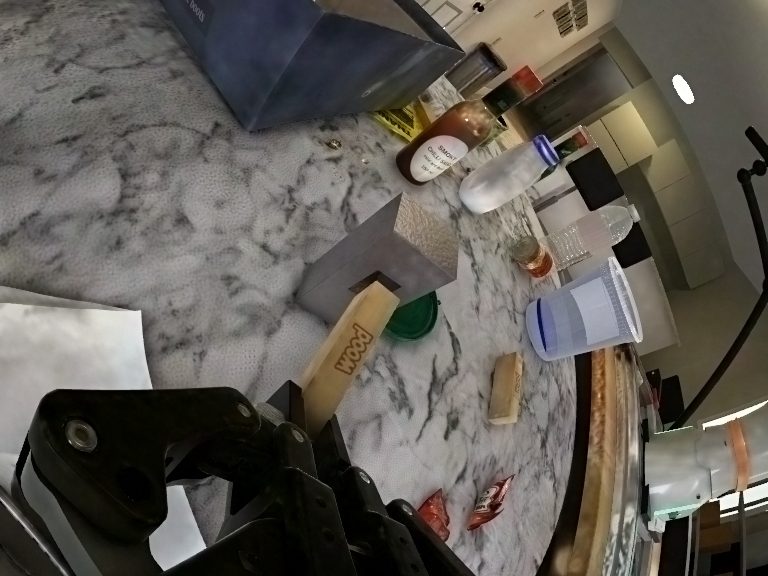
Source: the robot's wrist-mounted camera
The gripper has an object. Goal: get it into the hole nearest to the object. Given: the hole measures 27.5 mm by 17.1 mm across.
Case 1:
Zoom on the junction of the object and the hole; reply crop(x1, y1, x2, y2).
crop(210, 190, 490, 470)
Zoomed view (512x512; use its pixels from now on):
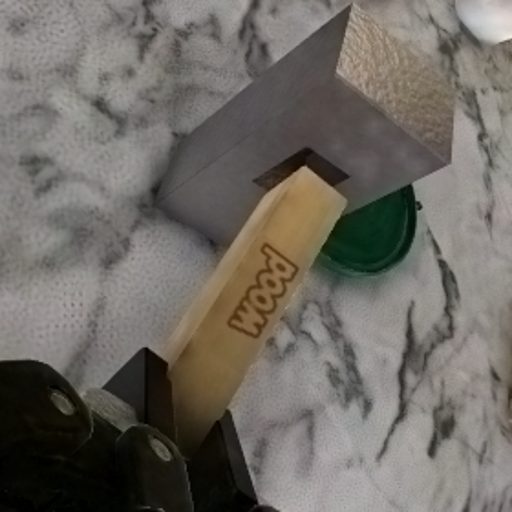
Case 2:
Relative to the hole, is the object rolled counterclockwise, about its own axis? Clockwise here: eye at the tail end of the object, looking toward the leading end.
Yes
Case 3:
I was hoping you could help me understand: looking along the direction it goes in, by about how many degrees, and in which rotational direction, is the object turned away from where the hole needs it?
9° counterclockwise
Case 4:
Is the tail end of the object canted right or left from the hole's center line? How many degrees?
16° left
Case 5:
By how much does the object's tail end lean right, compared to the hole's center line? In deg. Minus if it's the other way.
-16
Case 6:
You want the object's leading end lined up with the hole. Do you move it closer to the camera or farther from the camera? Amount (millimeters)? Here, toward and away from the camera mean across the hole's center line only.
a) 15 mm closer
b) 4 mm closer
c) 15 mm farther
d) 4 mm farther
c
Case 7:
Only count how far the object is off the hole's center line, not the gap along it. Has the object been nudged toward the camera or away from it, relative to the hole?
Toward it
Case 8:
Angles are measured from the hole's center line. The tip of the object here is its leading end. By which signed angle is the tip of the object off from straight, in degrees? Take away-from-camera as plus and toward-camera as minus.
-3°
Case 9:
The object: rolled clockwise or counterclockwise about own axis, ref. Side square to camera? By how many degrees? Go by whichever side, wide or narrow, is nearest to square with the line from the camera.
13° clockwise
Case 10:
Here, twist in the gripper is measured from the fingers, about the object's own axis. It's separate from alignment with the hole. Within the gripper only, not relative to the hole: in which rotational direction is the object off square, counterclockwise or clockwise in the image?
Counterclockwise
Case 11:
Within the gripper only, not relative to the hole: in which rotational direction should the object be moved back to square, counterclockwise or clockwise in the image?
Clockwise
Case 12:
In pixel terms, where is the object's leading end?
(305, 197)
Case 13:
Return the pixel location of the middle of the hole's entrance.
(299, 179)
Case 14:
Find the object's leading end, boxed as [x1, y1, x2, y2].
[265, 163, 349, 225]
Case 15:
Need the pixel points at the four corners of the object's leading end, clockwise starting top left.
(265, 194), (304, 163), (349, 200), (305, 225)
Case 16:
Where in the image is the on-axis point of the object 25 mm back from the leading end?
(258, 270)
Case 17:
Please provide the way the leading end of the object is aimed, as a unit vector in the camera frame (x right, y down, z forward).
[0.45, -0.72, 0.53]
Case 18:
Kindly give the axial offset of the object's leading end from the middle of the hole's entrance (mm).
16
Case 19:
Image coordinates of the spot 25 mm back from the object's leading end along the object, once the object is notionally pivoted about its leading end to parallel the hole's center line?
(285, 278)
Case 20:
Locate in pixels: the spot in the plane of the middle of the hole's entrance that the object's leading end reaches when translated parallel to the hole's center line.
(316, 151)
